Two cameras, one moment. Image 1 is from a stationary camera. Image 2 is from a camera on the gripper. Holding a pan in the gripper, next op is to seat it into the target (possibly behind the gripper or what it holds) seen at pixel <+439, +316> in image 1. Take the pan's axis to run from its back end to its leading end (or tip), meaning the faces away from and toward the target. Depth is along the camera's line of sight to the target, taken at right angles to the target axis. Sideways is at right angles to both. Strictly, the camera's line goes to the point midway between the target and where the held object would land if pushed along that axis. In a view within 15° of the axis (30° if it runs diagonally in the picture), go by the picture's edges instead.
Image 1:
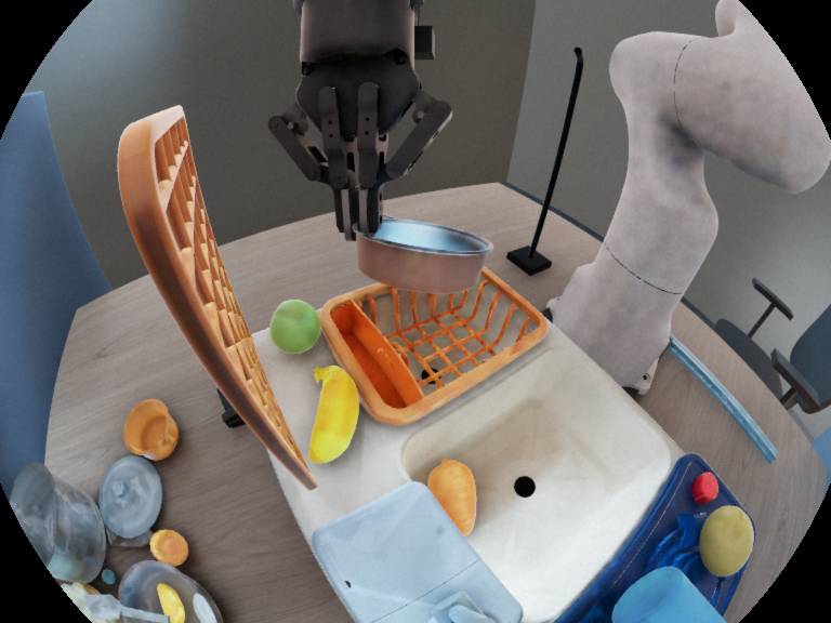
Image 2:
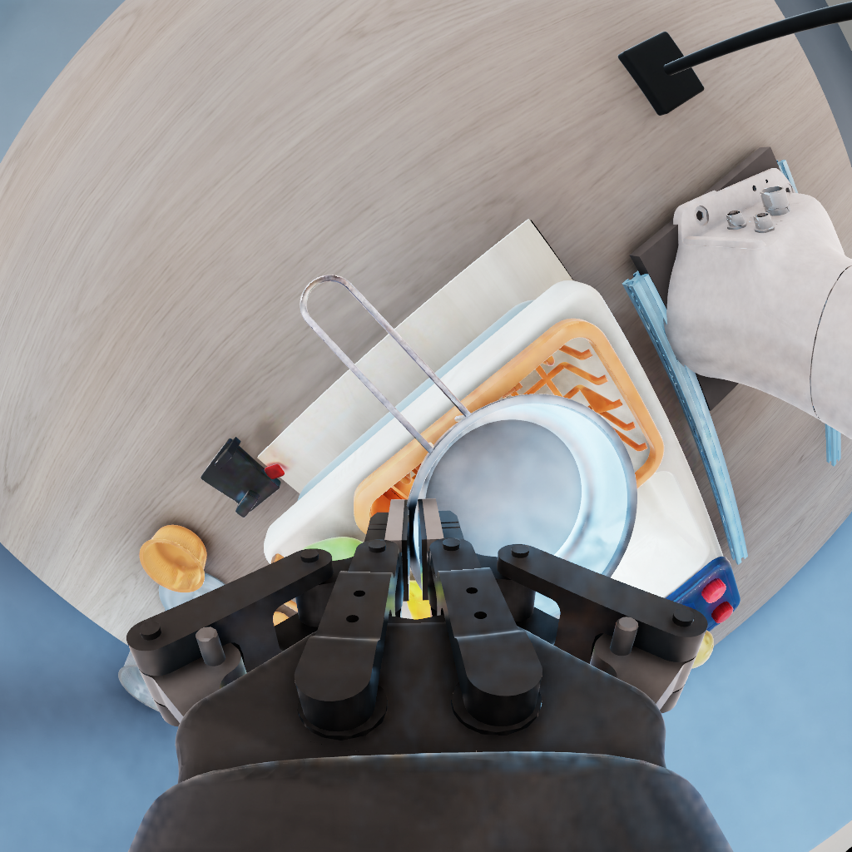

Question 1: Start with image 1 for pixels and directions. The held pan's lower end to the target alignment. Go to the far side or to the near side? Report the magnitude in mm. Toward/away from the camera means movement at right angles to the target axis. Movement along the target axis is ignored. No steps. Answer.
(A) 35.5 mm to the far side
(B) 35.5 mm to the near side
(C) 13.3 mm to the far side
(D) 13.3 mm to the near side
D
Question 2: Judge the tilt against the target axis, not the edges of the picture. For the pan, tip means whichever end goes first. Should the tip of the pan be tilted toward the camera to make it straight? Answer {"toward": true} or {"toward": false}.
{"toward": false}
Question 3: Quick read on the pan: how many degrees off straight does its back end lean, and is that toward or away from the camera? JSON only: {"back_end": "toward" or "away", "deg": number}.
{"back_end": "away", "deg": 18.8}
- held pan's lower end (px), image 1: [417, 271]
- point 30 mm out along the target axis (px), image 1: [444, 285]
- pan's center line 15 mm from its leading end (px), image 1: [420, 251]
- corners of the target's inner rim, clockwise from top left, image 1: [324, 307], [467, 257], [548, 324], [391, 414]
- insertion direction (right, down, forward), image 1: [-0.06, 0.72, 0.69]
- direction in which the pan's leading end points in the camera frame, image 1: [-0.14, 0.90, 0.42]
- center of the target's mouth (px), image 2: [527, 488]
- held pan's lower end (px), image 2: [507, 503]
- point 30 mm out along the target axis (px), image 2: [546, 522]
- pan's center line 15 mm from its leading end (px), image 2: [519, 513]
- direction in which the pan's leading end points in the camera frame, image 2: [-0.16, -0.10, 0.98]
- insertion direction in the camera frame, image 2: [-0.12, -0.42, 0.90]
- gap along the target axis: 29.2 mm
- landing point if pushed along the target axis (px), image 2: [491, 470]
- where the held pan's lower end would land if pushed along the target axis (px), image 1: [414, 301]
